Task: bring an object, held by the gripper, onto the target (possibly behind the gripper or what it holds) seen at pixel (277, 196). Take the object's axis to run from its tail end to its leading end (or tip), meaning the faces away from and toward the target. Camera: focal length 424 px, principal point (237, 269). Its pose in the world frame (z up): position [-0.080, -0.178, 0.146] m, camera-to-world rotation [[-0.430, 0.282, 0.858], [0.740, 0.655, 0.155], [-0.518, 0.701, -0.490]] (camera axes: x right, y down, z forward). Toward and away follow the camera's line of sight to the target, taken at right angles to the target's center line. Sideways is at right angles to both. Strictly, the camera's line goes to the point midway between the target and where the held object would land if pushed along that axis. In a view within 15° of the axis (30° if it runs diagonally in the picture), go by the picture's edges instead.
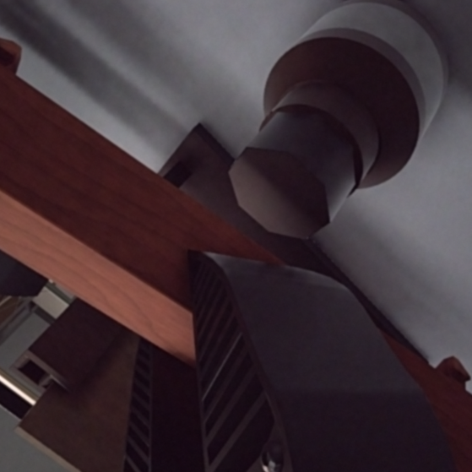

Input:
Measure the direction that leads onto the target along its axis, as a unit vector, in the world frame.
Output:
[0.00, 0.00, -1.00]
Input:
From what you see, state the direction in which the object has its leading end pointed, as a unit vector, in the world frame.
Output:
[0.19, -0.11, -0.97]
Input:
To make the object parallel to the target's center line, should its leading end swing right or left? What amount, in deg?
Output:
8 degrees right
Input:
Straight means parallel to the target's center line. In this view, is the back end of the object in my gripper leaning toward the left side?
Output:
No
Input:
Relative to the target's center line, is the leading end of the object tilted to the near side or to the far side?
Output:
Far side
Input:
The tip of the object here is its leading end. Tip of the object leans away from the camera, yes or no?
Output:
Yes
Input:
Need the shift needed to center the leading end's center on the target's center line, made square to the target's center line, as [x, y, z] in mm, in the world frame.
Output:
[-1.7, -0.4, 0.0]
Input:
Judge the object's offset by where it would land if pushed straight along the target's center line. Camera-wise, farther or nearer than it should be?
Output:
Farther
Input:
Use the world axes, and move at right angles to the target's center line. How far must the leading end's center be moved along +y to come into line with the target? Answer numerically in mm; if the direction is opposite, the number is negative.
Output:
-0.4
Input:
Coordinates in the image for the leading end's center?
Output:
(258, 222)
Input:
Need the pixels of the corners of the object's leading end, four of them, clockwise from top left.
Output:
(12, 37), (461, 359), (448, 363), (10, 53)
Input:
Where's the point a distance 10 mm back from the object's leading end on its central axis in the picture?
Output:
(246, 247)
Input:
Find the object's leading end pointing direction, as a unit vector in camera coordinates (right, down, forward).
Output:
[0.34, -0.70, 0.63]
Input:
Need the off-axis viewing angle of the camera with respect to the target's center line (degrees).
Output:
50
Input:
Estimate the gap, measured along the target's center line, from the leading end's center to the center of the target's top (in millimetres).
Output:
9.3
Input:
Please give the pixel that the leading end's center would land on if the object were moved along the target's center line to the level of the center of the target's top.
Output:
(275, 200)
